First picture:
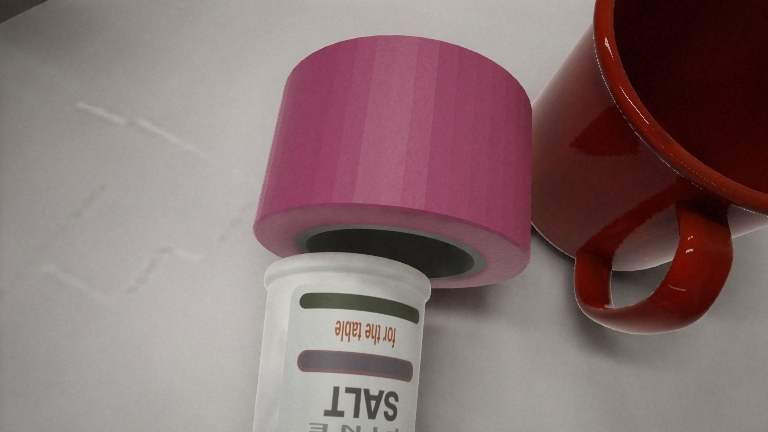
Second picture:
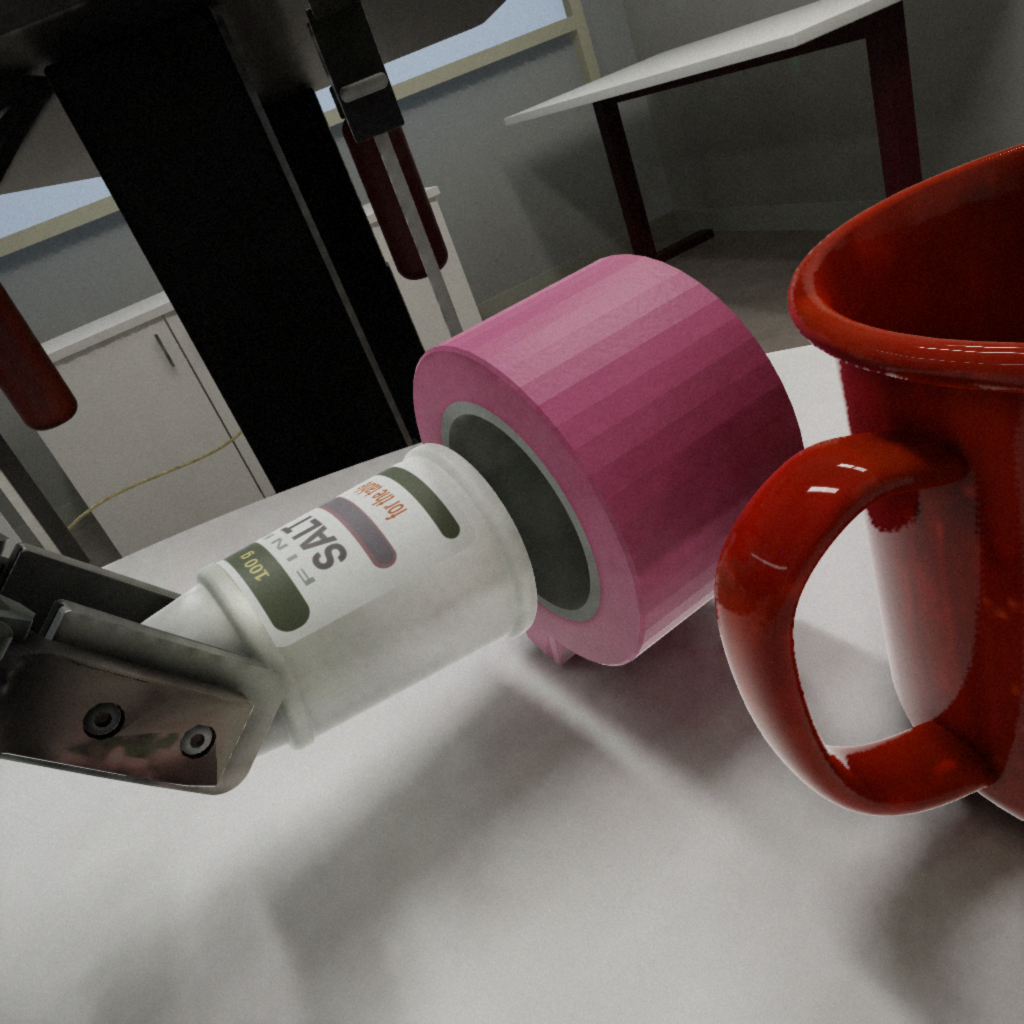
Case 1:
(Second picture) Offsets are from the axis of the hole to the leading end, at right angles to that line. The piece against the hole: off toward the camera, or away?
away

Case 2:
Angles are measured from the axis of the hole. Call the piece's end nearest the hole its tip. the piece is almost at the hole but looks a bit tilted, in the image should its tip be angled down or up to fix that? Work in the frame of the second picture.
its tip should be angled up.

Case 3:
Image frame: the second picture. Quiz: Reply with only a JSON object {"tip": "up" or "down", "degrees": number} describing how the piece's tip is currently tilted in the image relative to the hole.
{"tip": "down", "degrees": 3}

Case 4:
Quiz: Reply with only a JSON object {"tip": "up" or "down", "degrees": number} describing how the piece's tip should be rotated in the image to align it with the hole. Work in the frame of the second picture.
{"tip": "up", "degrees": 3}

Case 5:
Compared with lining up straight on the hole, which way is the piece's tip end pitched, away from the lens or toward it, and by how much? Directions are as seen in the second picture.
Away from the lens, 4°
